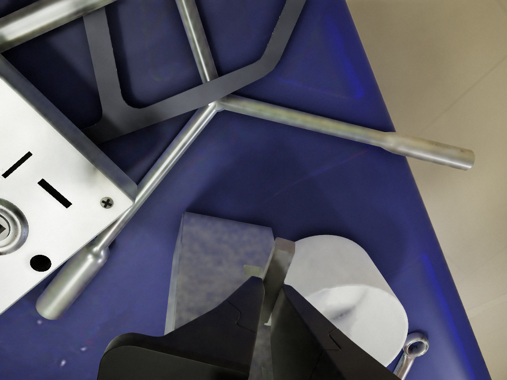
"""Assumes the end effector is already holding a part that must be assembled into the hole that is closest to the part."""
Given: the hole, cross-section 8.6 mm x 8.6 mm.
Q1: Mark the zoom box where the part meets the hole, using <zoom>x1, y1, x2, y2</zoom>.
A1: <zoom>210, 220, 340, 350</zoom>
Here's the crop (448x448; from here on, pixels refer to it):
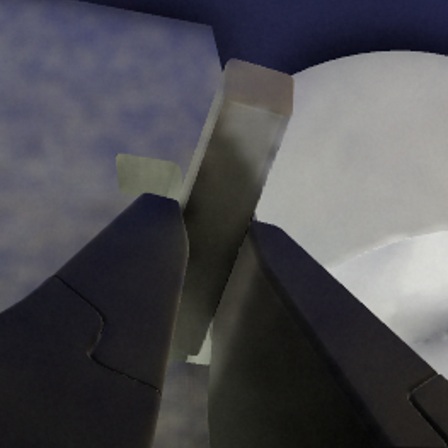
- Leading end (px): (170, 327)
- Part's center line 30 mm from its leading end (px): (251, 108)
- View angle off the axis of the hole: 51 degrees
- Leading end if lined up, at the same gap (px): (182, 306)
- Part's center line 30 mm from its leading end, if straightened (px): (250, 95)
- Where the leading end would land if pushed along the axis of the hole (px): (160, 354)

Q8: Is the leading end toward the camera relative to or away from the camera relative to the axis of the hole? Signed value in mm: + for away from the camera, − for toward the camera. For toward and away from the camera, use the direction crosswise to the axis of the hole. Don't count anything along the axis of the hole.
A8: -4

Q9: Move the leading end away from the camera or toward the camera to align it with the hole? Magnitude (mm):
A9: Away, 4 mm

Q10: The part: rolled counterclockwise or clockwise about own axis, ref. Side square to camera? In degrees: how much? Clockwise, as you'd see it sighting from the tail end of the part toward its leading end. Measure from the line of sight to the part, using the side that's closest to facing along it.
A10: Counterclockwise, 9 degrees

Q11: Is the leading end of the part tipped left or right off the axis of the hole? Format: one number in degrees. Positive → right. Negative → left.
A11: -1

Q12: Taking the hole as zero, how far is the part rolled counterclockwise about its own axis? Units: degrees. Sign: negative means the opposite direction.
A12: -11

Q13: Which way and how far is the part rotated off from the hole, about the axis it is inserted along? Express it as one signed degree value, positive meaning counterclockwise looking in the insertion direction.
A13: -11°

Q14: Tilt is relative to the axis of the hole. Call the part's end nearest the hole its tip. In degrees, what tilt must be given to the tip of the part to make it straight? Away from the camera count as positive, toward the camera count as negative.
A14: -4°

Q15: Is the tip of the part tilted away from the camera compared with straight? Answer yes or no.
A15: yes
